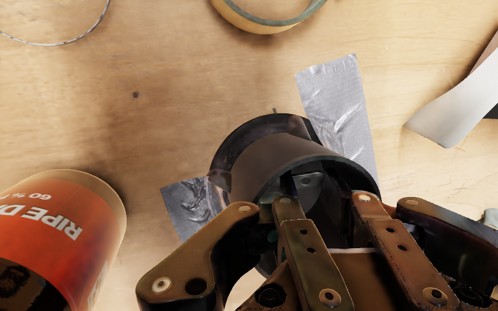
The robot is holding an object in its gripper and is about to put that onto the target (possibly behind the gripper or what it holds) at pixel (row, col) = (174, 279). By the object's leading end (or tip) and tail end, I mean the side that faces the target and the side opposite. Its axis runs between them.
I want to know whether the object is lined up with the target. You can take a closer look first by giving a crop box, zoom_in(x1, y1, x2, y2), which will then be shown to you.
zoom_in(250, 120, 350, 220)
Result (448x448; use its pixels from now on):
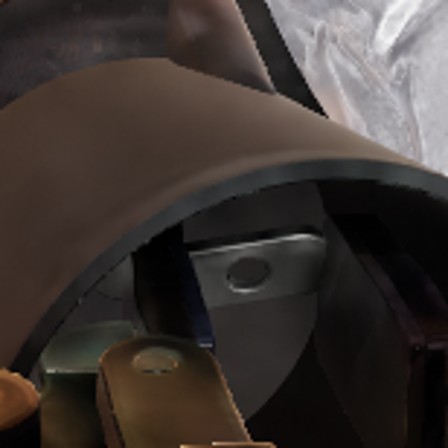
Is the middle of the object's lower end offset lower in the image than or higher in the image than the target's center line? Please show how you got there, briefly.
Leading end at [244, 262], target at [130, 243]
Gap along the axis ≈ 33.8 mm
Pushed straight on, it lands at [161, 196]
Its miss has a component of 45.2 px toward the top of the picture
Scale that way ≈ 5.82 px/mm
Offset = 45.2 / 5.82 = 7.8 mm
So: higher
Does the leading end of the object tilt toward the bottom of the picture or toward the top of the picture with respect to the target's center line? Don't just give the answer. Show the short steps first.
Leading end at [244, 262]
10 mm back along its center line: [257, 304]
If it were straight, that would be at [275, 287]
The difference has a component of 17.1 px toward the bottom of the picture
At about 7.23 px/mm, that's 17.1 / 7.23 = 2.4 mm
Its tail end leans asin(2.4 / 10) = 14° that way, so its leading end points toward the top of the picture
So: up
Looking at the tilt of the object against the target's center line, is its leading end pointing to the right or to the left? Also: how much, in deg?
right, 12°
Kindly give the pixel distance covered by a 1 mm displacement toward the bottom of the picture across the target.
5.8
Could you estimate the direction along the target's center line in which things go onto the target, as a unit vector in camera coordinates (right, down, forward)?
[-0.21, -0.24, 0.95]
